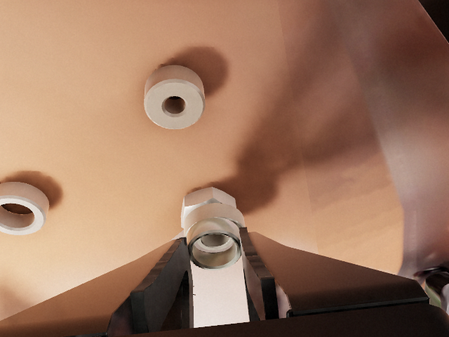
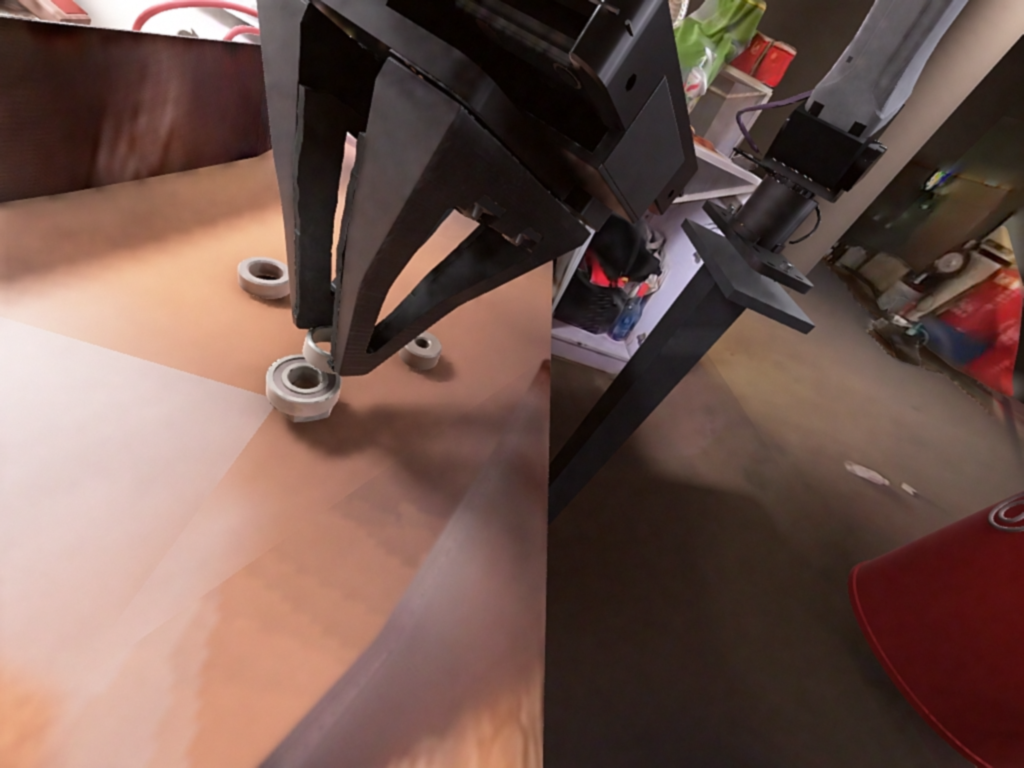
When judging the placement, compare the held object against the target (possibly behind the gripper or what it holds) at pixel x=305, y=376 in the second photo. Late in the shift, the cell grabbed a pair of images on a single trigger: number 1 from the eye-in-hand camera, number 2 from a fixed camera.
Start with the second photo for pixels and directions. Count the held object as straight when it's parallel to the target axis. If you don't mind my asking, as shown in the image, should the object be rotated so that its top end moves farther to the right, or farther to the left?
Its top end should move 7° farther to the left.
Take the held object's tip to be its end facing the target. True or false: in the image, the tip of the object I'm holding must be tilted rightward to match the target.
True
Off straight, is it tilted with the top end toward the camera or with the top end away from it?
Top away
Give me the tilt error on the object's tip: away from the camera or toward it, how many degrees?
Toward the camera, 5°
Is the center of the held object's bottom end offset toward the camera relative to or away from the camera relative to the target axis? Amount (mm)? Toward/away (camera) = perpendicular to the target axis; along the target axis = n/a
away, 5 mm
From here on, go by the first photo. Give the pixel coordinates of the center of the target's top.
x=215, y=238
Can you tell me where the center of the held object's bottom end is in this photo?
x=213, y=236
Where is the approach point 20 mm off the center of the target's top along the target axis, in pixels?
x=220, y=288
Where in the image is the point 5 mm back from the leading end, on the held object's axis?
x=214, y=247
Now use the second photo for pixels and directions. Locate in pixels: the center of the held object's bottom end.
x=331, y=357
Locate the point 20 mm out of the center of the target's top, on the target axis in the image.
x=310, y=328
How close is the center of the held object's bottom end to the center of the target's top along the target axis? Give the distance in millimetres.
6 mm
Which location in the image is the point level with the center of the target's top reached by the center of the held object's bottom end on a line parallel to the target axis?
x=330, y=369
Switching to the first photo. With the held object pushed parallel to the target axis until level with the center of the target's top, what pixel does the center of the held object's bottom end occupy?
x=212, y=223
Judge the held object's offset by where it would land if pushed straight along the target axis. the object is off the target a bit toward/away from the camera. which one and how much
toward, 8 mm
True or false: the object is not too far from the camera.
True
